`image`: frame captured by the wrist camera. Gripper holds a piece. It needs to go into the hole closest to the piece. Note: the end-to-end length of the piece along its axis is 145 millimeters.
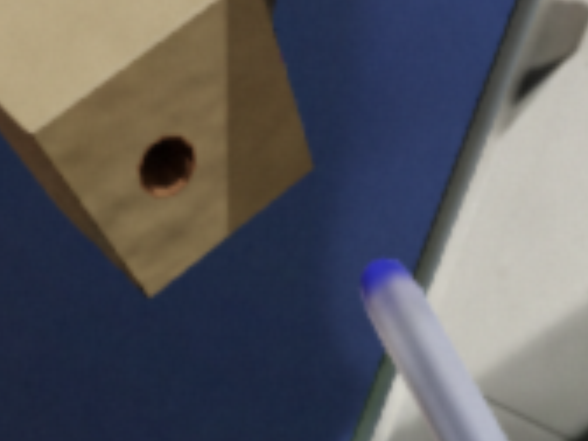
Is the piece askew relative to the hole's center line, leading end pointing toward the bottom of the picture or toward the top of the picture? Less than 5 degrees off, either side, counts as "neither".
Up
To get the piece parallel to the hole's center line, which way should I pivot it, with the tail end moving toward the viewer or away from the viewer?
Away
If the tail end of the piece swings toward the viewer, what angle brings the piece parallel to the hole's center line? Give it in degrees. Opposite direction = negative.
-11
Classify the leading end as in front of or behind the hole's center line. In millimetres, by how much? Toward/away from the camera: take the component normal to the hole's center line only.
4 mm behind
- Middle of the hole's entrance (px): (167, 167)
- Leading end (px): (378, 272)
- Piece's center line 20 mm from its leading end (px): (435, 375)
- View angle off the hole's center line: 49 degrees
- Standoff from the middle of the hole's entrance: 35 mm
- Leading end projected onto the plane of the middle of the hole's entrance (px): (225, 125)
